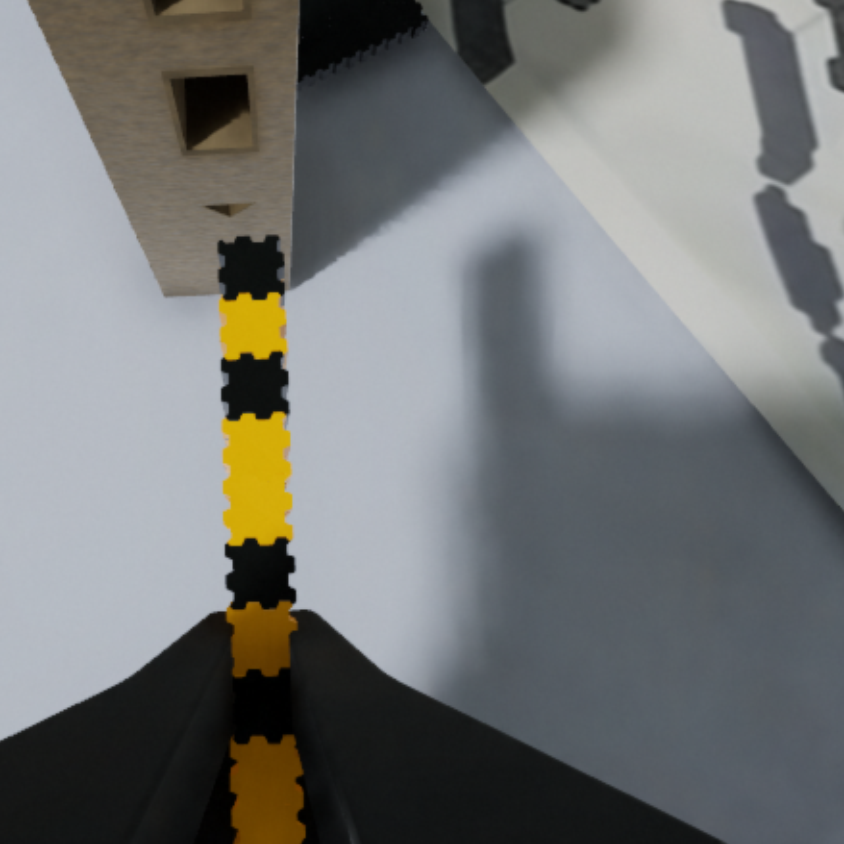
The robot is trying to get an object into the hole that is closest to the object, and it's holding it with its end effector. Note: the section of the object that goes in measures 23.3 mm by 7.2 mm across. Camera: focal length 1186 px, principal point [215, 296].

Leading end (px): [249, 261]
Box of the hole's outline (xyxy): [169, 73, 252, 150]
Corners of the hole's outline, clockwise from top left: [169, 78], [247, 73], [252, 146], [186, 150]
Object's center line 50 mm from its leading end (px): [261, 711]
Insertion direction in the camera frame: [-0.04, -0.98, 0.21]
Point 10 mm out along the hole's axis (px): [217, 192]
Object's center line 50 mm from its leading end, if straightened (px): [270, 711]
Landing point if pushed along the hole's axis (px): [242, 100]
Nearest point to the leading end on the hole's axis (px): [220, 271]

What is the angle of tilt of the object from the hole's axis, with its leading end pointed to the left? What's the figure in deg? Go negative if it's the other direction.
-1

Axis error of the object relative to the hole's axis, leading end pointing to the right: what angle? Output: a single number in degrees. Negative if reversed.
1

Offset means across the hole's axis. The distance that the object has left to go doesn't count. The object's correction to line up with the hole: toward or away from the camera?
Away
